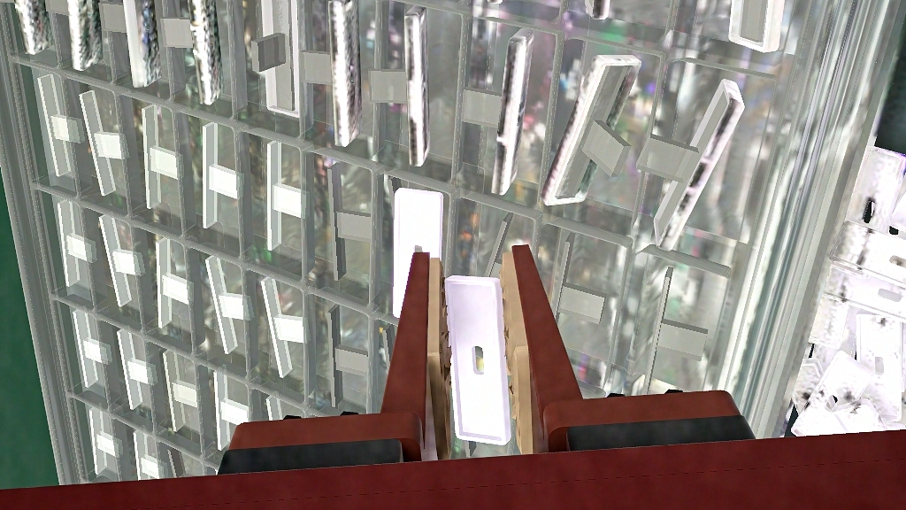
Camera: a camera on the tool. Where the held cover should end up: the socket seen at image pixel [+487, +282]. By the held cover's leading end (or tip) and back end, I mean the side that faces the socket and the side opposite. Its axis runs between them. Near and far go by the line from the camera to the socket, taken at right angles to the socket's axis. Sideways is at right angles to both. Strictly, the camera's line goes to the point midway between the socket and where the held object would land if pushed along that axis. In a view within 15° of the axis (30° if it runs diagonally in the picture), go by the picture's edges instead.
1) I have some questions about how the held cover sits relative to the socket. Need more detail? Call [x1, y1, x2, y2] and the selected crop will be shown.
[330, 60, 780, 510]
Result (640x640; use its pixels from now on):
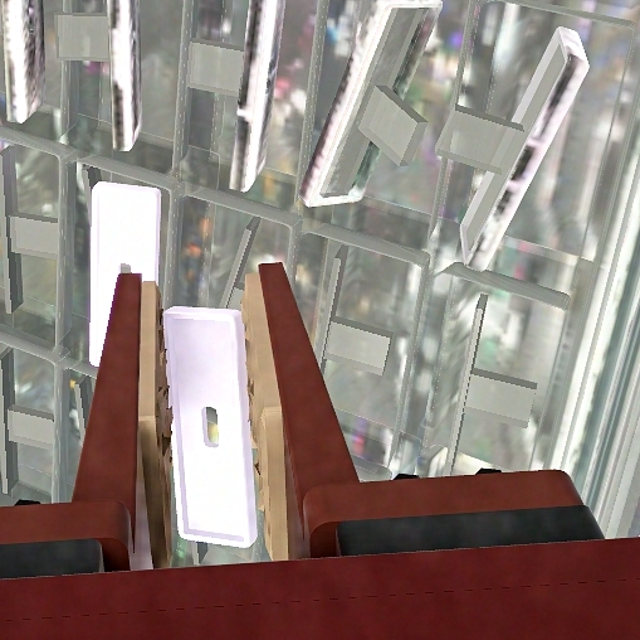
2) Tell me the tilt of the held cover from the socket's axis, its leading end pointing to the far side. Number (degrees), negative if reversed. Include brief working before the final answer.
Leading end at (214, 423)
10 mm back along its center line: (185, 447)
If it were straight, that would be at (181, 456)
The difference has a component of 8.5 px to the near side
At about 5.07 px/mm, that's 8.5 / 5.07 = 1.7 mm
Its back end leans asin(1.7 / 10) = 10° that way, so its leading end points to the far side
=> 10
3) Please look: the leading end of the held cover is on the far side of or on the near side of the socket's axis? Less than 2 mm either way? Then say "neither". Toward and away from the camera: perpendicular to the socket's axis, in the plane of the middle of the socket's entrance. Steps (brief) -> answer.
Leading end at (214, 423), socket at (223, 316)
Gap along the axis ≈ 32.9 mm
Pushed straight in, it lands at (307, 330)
Its miss has a component of 51.5 px to the near side
Scale that way ≈ 4.63 px/mm
Offset = 51.5 / 4.63 = 11.1 mm
=> Near side
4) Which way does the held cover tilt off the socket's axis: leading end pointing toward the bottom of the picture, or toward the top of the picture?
Down
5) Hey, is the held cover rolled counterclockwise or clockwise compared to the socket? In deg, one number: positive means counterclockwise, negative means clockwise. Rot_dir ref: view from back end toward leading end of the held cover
14
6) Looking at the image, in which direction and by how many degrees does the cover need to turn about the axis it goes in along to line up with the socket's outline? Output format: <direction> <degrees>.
clockwise 14
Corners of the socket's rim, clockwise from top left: (178, 193), (290, 227), (266, 433), (164, 394)
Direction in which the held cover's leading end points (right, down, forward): [0.44, -0.24, 0.86]
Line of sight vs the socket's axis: 39°
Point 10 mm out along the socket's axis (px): (195, 340)
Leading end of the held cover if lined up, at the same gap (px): (123, 404)
